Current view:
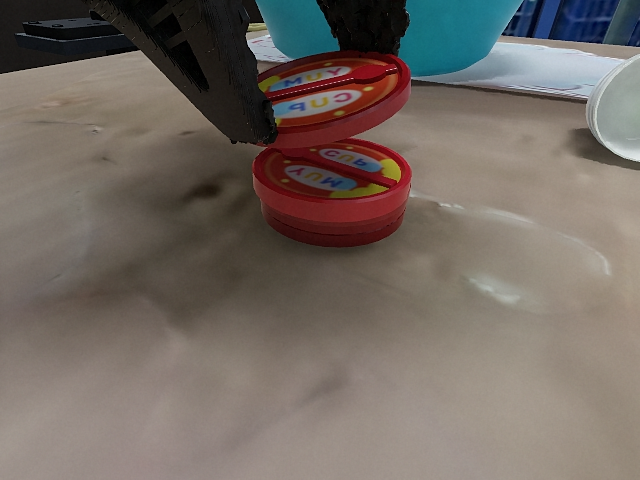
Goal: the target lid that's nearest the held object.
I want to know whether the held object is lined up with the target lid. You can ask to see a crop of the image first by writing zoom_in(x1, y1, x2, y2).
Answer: zoom_in(140, 0, 520, 380)
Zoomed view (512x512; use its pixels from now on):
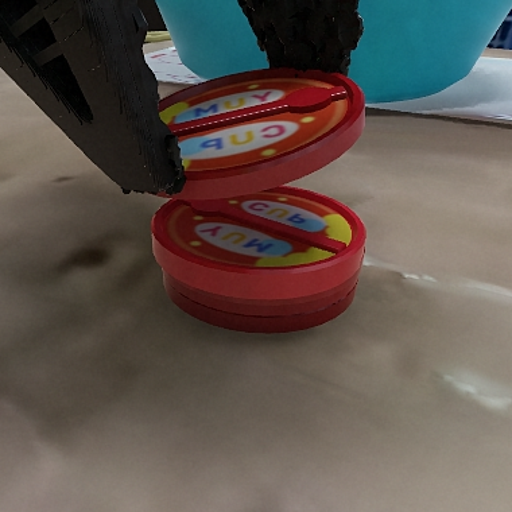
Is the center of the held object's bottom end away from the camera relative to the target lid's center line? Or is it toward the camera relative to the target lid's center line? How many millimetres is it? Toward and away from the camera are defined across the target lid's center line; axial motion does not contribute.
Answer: 4 mm toward
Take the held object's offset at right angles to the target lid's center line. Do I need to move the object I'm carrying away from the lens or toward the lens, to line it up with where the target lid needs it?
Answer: I need to move it away from the lens.
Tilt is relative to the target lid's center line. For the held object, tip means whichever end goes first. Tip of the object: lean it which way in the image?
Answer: Left
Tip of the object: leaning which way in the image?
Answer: Right
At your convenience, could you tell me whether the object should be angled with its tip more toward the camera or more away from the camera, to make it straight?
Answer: Toward
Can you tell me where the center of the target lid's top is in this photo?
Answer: (258, 219)
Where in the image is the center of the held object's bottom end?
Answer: (239, 134)
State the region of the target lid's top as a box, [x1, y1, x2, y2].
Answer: [151, 181, 366, 271]
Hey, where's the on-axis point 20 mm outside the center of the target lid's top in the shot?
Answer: (263, 130)
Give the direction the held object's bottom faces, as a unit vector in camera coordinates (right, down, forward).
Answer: [0.19, 0.71, 0.67]
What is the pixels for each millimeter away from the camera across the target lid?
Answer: 1.7
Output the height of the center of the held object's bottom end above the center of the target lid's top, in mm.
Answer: 20
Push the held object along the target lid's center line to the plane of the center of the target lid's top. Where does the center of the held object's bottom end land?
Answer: (237, 225)
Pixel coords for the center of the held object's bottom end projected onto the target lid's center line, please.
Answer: (263, 129)
